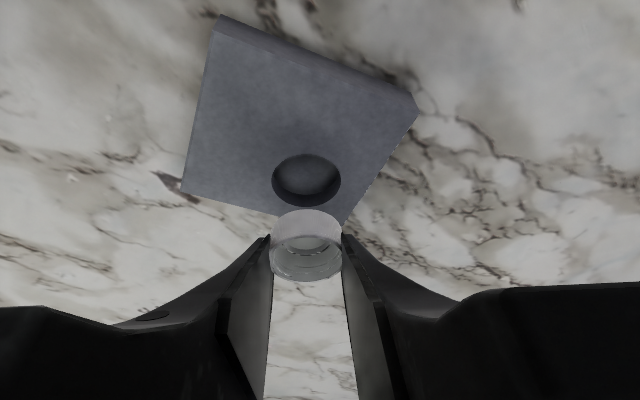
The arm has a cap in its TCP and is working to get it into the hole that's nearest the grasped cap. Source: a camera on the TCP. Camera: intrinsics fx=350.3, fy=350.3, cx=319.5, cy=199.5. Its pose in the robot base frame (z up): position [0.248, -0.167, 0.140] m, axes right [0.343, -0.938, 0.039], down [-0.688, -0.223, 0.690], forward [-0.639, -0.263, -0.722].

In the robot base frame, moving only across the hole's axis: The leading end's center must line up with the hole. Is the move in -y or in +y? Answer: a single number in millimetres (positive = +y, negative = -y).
1.9
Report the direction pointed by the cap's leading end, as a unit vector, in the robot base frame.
[-0.01, 0.01, -1.00]
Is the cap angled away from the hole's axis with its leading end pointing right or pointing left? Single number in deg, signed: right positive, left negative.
-1
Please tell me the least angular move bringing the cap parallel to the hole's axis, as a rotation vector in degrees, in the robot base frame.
[0, -1, 0]
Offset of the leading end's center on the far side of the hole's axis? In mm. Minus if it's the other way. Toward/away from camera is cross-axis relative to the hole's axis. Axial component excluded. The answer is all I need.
6.8
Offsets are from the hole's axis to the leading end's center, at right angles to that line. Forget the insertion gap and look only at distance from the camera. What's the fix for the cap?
Move it toward the camera.
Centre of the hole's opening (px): (306, 182)
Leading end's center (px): (306, 232)
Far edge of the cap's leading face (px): (306, 254)
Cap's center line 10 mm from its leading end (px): (306, 251)
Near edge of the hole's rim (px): (305, 154)
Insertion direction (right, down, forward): [-0.04, -0.69, 0.72]
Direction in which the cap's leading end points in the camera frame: [-0.05, -0.68, 0.73]
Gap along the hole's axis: 24.5 mm
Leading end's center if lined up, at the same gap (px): (306, 221)
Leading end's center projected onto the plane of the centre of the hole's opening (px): (305, 193)
